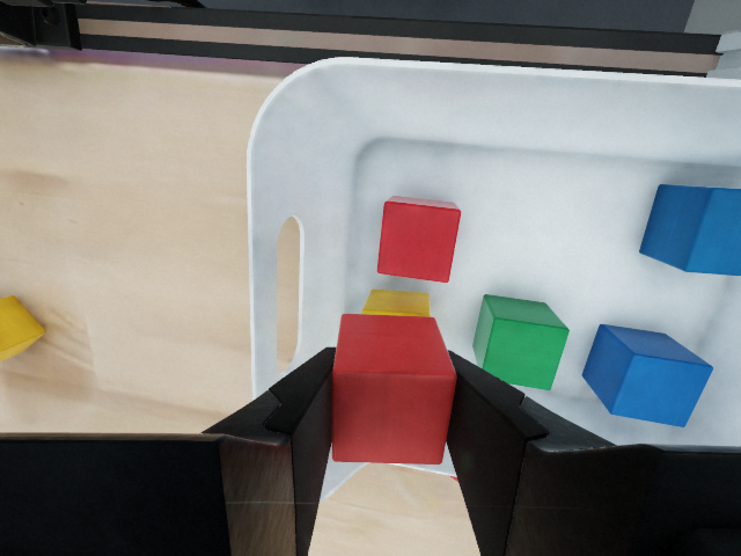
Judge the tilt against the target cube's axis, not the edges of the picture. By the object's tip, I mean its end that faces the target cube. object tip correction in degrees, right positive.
10
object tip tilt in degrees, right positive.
-10
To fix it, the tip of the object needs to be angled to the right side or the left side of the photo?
It needs to be angled to the right side.
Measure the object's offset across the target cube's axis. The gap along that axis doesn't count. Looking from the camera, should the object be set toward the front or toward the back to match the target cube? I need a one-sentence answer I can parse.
It should be set toward the back.
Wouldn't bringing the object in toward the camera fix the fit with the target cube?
No
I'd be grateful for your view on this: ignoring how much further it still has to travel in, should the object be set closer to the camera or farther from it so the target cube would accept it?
farther
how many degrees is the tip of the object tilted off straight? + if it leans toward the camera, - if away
+3°
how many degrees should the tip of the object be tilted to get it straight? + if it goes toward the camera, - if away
-3°
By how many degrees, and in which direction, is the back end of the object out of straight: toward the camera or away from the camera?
3°, away from the camera
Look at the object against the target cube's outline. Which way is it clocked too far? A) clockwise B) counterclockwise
A
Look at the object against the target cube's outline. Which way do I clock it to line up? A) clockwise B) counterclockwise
B
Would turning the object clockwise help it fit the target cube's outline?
No.
